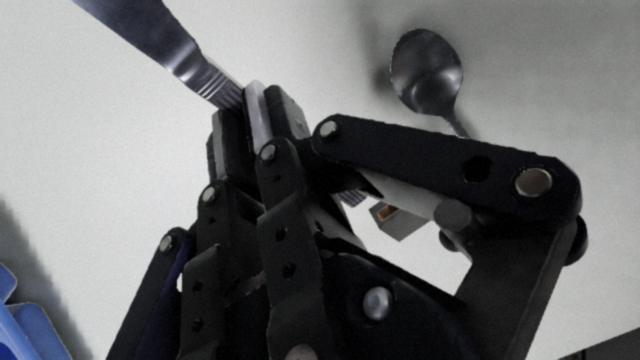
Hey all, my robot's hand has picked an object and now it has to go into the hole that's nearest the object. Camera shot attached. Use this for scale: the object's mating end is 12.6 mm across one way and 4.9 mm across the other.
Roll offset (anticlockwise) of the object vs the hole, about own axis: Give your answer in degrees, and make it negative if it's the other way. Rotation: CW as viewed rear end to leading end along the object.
1.4
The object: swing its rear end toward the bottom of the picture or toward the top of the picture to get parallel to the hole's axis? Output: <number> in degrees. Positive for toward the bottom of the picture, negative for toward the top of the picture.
1.1
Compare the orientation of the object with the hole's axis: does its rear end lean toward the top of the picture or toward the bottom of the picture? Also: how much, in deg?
1.1 degrees up
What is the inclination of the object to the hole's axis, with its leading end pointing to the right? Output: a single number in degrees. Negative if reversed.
-0.8
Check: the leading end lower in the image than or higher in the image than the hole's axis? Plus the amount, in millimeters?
3.5 mm lower
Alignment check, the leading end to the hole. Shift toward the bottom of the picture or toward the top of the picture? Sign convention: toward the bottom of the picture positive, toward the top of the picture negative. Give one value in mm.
-3.5
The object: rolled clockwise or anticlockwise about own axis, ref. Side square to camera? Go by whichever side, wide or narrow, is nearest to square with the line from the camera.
Clockwise
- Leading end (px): (358, 200)
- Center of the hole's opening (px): (389, 210)
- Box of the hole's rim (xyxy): [377, 199, 401, 220]
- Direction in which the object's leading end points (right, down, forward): [0.53, 0.40, 0.75]
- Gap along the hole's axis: 31.8 mm
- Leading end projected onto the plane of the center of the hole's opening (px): (381, 216)
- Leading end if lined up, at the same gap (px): (367, 192)
